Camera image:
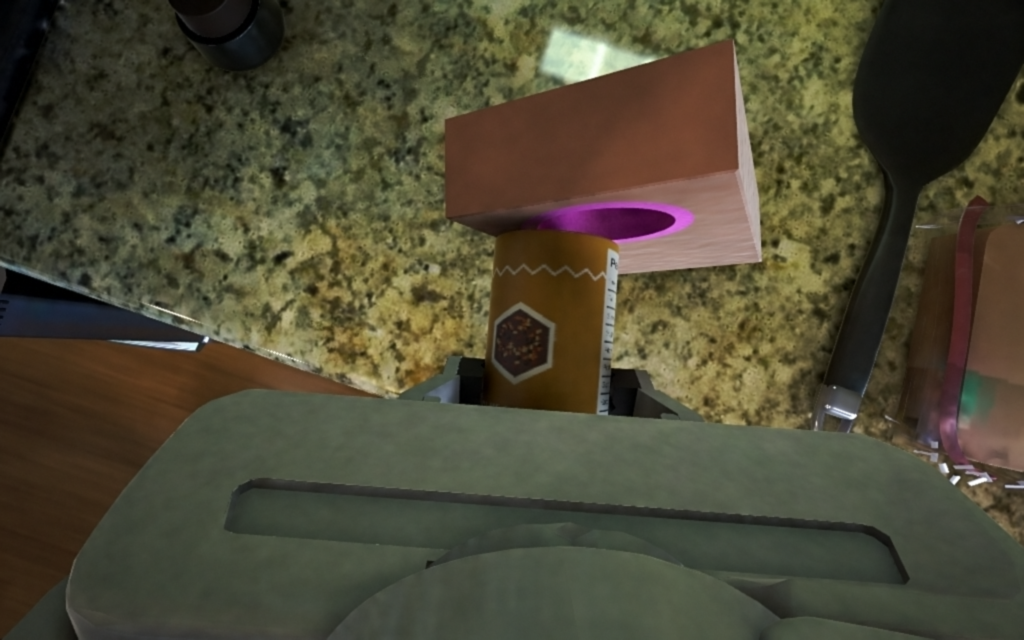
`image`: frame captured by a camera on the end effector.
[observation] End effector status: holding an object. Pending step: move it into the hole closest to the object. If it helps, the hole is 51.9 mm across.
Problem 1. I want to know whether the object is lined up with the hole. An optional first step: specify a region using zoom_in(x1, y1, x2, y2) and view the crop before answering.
zoom_in(340, 100, 720, 480)
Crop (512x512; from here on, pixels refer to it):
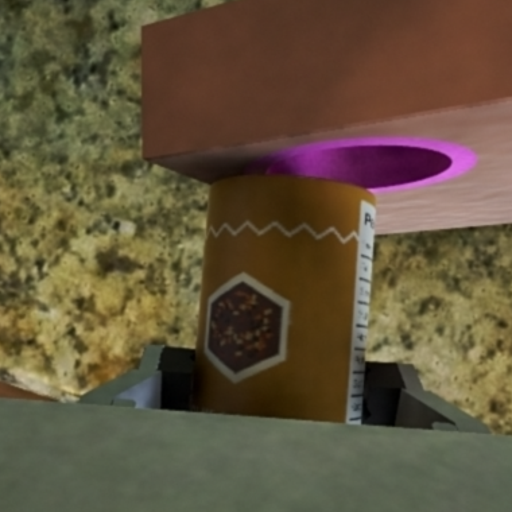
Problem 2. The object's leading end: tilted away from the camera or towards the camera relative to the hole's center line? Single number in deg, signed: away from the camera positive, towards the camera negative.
1
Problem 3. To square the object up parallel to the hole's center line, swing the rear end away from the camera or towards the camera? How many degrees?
Away, 1°
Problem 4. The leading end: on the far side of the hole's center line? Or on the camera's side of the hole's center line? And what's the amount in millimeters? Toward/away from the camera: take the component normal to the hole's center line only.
Far side, 0.5 mm
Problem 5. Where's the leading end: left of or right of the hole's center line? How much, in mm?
Left, 18.7 mm
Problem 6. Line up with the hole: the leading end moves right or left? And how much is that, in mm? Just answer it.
Right, 18.7 mm
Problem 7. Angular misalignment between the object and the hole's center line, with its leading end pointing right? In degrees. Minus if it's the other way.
5
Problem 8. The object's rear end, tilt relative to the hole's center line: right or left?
Left
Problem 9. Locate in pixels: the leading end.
x=291, y=194
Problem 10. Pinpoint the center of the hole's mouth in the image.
x=356, y=170
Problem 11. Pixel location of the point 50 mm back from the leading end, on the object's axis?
x=278, y=367
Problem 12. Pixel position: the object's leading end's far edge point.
x=295, y=211
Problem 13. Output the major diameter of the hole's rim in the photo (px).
185 px
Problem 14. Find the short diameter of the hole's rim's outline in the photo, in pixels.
44 px
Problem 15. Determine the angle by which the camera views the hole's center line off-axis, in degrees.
76°
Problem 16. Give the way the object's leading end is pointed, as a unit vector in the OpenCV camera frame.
[0.08, -0.99, 0.06]
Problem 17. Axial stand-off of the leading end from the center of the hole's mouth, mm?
6.0 mm
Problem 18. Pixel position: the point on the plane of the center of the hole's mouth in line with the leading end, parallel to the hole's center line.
x=291, y=174
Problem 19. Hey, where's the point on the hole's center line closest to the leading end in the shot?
x=357, y=191
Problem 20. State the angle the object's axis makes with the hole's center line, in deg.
6°
